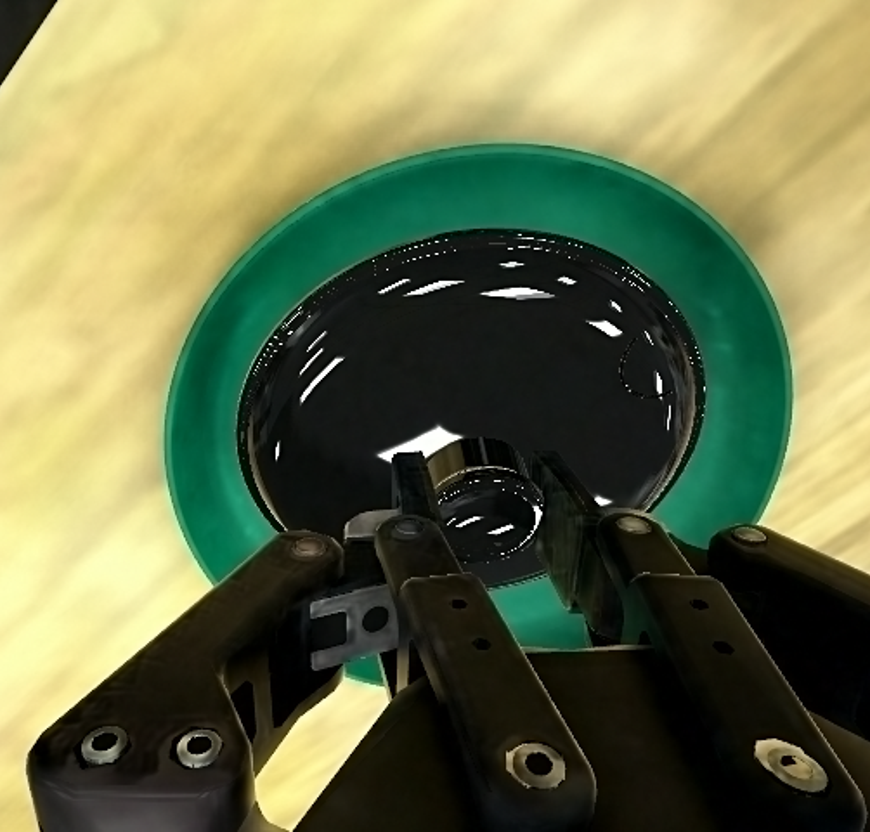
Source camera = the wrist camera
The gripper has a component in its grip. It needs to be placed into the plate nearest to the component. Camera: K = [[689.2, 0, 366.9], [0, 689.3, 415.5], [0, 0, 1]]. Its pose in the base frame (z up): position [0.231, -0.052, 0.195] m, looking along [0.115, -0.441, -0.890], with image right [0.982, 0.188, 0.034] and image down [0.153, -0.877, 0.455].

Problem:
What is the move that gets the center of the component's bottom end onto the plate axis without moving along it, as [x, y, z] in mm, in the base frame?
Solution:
[10.7, -17.6, 0.0]

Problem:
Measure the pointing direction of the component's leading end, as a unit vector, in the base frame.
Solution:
[-0.03, 0.20, -0.98]

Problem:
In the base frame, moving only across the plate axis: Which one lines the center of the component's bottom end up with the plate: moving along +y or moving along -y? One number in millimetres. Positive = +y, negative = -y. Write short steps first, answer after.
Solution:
Move right ≈ 0.3 mm, along [0.86, 0.51, 0.00]
Move to the far side ≈ 20.5 mm, along [0.51, -0.86, 0.00]
y: 0.3 × 0.51 + 20.5 × -0.86 = -17.5 mm
Answer: -17.5

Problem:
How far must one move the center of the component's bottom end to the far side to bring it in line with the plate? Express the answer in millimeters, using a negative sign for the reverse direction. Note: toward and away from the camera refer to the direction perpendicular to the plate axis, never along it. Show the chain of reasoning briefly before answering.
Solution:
Leading end at (467, 445), plate at (478, 475)
Gap along the axis ≈ 15.9 mm
Pushed straight in, it lands at (458, 418)
Its miss has a component of 60.4 px to the near side
Scale that way ≈ 2.94 px/mm
Offset = 60.4 / 2.94 = 20.5 mm
Answer: 20.5

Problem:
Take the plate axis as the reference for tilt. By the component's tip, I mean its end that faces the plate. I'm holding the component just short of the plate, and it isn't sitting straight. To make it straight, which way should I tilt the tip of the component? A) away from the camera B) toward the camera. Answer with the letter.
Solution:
A

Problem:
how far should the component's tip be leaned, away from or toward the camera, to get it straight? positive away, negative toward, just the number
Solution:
+11°

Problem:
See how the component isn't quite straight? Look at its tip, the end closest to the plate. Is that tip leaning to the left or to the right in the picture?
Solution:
Right

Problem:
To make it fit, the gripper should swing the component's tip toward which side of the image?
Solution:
Left

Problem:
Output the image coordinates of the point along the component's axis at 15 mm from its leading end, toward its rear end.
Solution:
(476, 485)

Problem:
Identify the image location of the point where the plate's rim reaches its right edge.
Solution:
(787, 378)

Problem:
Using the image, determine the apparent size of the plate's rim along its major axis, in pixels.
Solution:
620 px

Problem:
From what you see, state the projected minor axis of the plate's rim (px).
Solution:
525 px

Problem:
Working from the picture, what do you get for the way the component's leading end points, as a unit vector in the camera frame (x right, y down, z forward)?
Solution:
[-0.03, -0.62, 0.78]

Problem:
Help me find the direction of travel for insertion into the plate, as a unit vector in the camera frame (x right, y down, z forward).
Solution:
[-0.03, -0.45, 0.89]

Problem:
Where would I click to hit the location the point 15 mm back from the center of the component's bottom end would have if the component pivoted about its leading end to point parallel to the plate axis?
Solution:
(477, 476)
